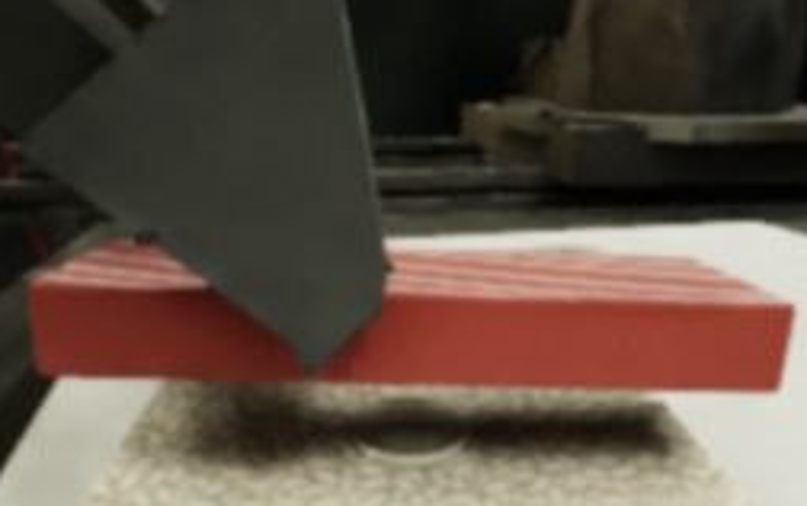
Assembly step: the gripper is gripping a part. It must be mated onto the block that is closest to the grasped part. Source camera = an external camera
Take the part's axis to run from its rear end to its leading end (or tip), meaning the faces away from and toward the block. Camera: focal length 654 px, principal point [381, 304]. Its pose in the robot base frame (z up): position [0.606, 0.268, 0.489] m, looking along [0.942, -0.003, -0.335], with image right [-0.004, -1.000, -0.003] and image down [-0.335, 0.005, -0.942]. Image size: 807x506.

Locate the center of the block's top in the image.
[408, 423]
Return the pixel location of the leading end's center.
[409, 346]
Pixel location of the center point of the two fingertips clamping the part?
[343, 319]
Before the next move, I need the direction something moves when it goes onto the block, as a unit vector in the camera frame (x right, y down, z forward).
[0.00, 0.94, 0.33]
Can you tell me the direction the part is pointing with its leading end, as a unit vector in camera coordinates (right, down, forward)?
[-0.03, 0.96, 0.27]
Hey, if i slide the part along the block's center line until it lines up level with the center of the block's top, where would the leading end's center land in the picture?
[408, 423]
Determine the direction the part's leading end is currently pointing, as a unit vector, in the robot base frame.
[-0.07, 0.04, -1.00]
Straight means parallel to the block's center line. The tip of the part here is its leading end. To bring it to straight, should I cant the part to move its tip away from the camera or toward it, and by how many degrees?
Tip away from the camera, 4°
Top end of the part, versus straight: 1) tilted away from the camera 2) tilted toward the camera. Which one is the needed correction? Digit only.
2
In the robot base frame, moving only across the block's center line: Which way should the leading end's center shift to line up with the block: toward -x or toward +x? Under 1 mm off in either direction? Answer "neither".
neither
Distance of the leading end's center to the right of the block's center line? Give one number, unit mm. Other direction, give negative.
0.0
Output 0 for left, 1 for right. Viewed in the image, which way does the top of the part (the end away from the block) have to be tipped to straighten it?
0
